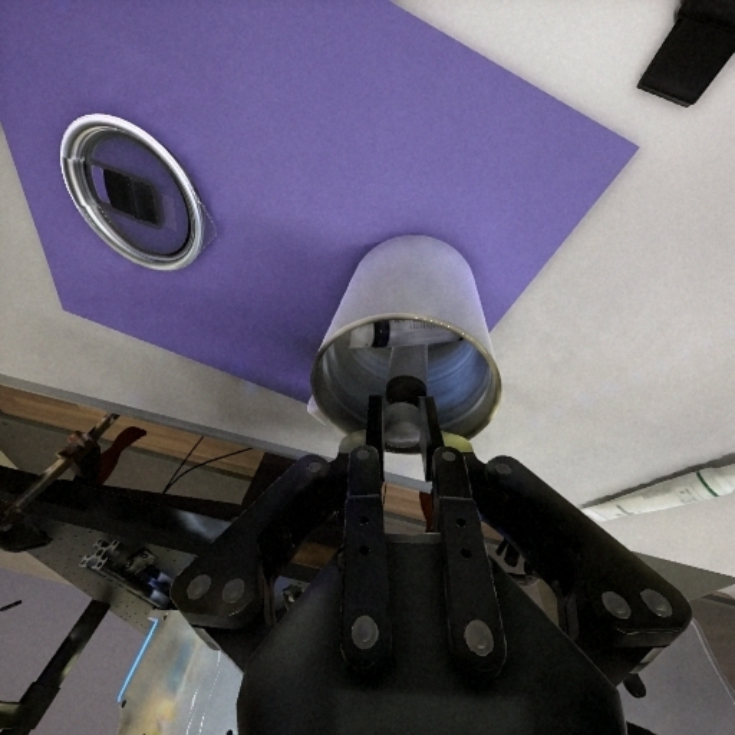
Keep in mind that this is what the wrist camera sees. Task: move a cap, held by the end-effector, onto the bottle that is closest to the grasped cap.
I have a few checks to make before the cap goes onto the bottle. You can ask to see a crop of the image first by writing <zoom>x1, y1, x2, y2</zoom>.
<zoom>320, 330, 470, 480</zoom>
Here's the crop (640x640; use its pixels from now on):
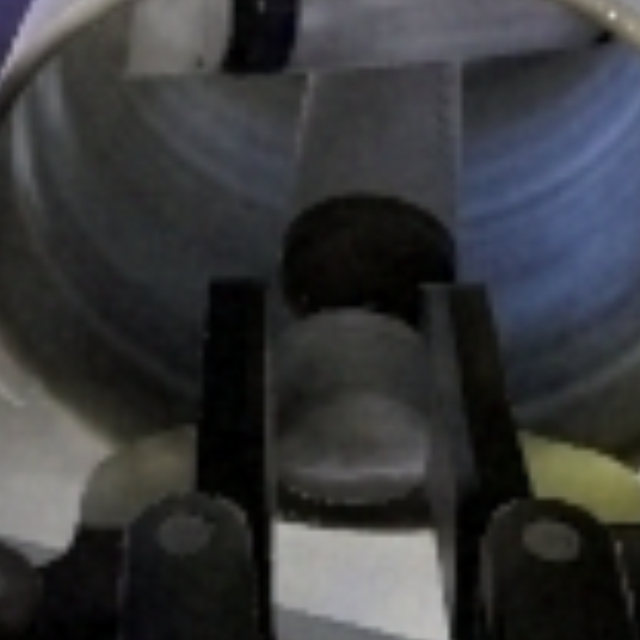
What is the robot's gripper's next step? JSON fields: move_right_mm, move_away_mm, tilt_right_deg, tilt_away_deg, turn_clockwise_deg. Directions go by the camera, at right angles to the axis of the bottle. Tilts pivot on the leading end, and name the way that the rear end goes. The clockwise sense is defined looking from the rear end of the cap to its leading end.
{"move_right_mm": 1.5, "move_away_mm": -0.8, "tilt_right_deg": -6, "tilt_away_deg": 0, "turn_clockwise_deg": 0}
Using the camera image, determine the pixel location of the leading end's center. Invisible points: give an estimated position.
(347, 367)
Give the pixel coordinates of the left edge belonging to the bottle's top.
(299, 329)
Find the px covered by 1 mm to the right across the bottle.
7.9
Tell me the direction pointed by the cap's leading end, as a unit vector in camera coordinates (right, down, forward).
[0.04, -0.64, 0.77]
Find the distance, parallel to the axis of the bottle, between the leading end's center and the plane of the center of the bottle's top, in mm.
5 mm
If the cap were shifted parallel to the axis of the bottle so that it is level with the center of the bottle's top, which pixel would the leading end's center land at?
(350, 339)
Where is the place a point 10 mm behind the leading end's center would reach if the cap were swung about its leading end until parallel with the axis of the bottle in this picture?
(342, 429)
